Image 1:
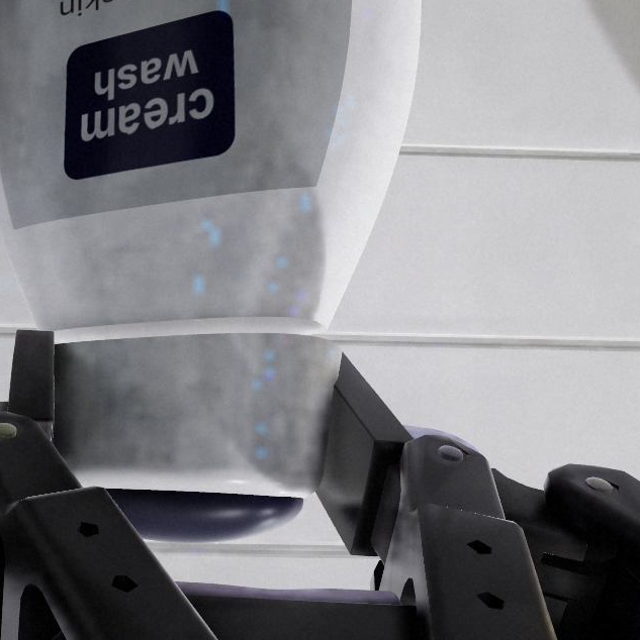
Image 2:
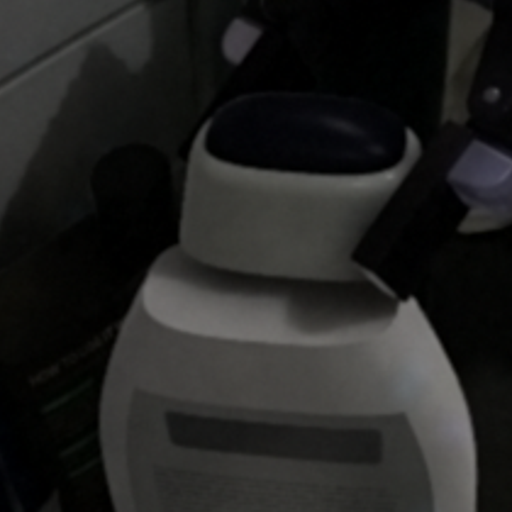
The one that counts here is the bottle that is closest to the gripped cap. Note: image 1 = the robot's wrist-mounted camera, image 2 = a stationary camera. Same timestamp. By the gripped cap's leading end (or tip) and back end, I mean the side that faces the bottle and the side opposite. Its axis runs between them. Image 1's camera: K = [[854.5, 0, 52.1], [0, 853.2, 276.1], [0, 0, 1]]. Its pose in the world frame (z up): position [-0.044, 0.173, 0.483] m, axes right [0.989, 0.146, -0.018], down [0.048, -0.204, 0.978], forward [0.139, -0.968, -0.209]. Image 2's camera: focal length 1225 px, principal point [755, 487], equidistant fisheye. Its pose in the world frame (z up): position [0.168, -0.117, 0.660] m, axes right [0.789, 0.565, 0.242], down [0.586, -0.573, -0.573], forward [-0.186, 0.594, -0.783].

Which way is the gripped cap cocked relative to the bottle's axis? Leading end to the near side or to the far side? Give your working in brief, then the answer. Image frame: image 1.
If it were straight, the gripped cap would be seen about 83° from end-on
It's seen about 80° from end-on
Its back end leans 83 - 80 = 3° to the near side, so its leading end points to the far side
So: far side
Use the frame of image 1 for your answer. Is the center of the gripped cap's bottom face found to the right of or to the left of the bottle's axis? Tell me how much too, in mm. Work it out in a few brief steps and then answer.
Leading end at [177, 352], bottle at [176, 333]
Gap along the axis ≈ 5.9 mm
Pushed straight on, it lands at [177, 322]
Its miss has a component of 0.7 px right
Scale that way ≈ 5.03 px/mm
Offset = 0.7 / 5.03 = 0.1 mm
So: right, 0.1 mm
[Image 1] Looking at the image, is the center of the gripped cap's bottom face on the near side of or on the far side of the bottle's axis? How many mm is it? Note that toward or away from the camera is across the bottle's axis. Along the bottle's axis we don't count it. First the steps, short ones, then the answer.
Image 1: leading end at [177, 352], bottle at [176, 333]
Image 2: leading end at [306, 231], bottle at [271, 288]
Let g be the gap along the axis, d the offset away from image 1's camera, and s the offset to the right in image 1
s ≈ 0.1 mm
In image 1 it looks 3.7 mm out along the axis: 0.99 g + 0.14 d = 3.7
In image 2 it looks 12.5 mm out along the axis: 0.7 g - 0.57 d - 0.43 s = 12.5
Solving: g = 5.8 mm, d = -14.8 mm
So: near side, 14.8 mm
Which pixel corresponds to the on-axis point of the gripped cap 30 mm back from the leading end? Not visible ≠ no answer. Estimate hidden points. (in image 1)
[175, 515]
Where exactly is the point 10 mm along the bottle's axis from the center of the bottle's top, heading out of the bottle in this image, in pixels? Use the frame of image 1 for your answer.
[177, 381]
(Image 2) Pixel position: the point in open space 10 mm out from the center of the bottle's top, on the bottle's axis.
[269, 257]
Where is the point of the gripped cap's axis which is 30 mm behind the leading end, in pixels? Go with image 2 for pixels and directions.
[305, 124]
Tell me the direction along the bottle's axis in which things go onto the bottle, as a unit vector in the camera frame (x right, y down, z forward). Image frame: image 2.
[-0.24, 0.57, 0.78]
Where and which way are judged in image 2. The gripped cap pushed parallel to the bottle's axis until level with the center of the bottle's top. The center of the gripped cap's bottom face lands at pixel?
[306, 249]
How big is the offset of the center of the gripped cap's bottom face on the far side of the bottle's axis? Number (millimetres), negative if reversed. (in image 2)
11.9
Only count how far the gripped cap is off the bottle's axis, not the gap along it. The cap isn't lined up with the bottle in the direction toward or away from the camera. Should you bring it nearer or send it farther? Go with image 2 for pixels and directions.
Nearer
